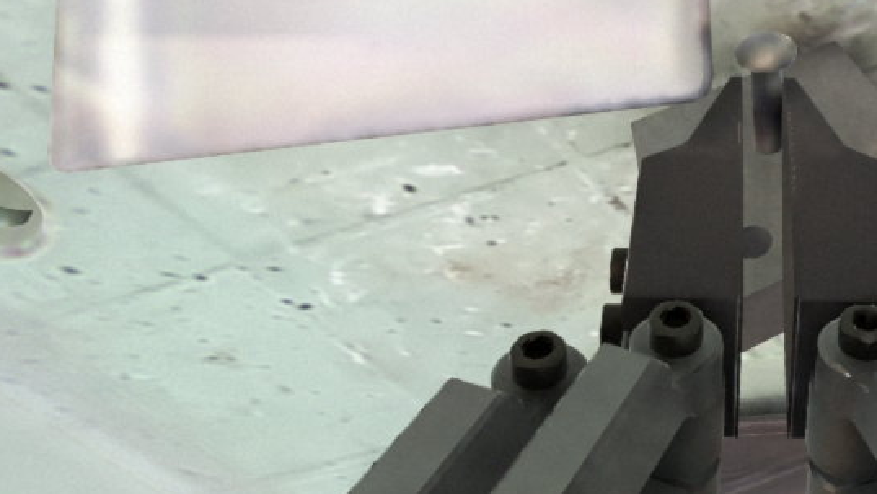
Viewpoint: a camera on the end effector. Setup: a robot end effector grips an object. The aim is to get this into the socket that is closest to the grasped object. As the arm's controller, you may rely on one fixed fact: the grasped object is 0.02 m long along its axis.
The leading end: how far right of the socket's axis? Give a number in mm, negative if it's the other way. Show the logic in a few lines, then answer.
Leading end at (768, 145), socket at (752, 242)
Gap along the axis ≈ 27.4 mm
Pushed straight in, it lands at (773, 248)
Its miss has a component of 20.7 px right
Scale that way ≈ 5.8 px/mm
Offset = 20.7 / 5.8 = 3.6 mm
=> 3.6
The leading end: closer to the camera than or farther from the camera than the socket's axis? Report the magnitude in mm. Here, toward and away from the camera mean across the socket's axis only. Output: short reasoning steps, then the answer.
Leading end at (768, 145), socket at (752, 242)
Gap along the axis ≈ 27.4 mm
Pushed straight in, it lands at (773, 248)
Its miss has a component of 7.8 px closer to the camera
Scale that way ≈ 4.8 px/mm
Offset = 7.8 / 4.8 = 1.6 mm
=> 1.6 mm closer
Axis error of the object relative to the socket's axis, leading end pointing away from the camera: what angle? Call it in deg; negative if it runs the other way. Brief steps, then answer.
Leading end at (768, 145)
20 mm back along its center line: (765, 41)
If it were straight, that would be at (765, 55)
The difference has a component of 14.9 px farther from the camera
At about 4.89 px/mm, that's 14.9 / 4.89 = 3.0 mm
Its back end leans asin(3.0 / 20) = 9° that way, so its leading end points closer to the camera
=> -9
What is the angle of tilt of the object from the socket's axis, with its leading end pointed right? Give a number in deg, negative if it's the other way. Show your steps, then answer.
Leading end at (768, 145)
20 mm back along its center line: (765, 41)
If it were straight, that would be at (765, 55)
The difference has a component of 1.7 px right
At about 6.9 px/mm, that's 1.7 / 6.9 = 0.2 mm
Its back end leans asin(0.2 / 20) = 1° that way, so its leading end points left
=> -1
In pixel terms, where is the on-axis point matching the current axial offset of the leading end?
(745, 138)
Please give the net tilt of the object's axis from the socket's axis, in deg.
9
